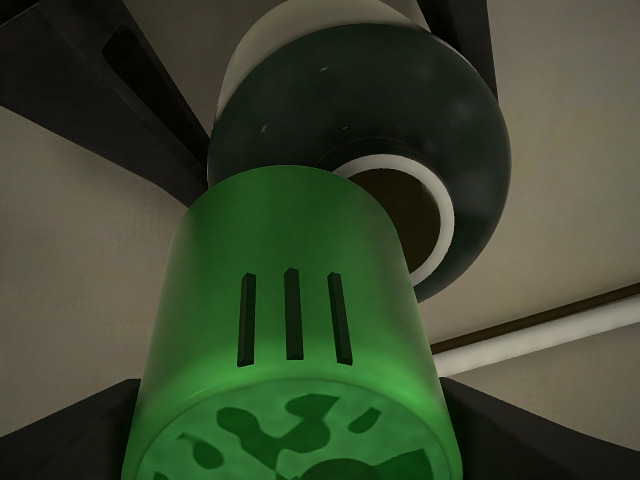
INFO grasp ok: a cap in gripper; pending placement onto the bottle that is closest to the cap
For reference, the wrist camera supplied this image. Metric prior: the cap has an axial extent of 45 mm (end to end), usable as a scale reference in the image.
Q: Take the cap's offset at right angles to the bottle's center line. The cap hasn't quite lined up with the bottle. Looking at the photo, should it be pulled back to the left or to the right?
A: It should be pulled back to the right.

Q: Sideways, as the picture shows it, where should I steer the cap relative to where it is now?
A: Further right

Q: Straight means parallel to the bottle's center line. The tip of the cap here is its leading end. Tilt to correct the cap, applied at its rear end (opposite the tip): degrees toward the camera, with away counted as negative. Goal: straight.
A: 8.2°

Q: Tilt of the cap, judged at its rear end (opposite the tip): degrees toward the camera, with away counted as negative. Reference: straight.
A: -8.2°

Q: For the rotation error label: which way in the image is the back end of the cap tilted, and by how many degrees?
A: Left, 2.3°

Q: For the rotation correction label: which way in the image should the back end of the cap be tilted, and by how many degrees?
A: Right, 2.3°
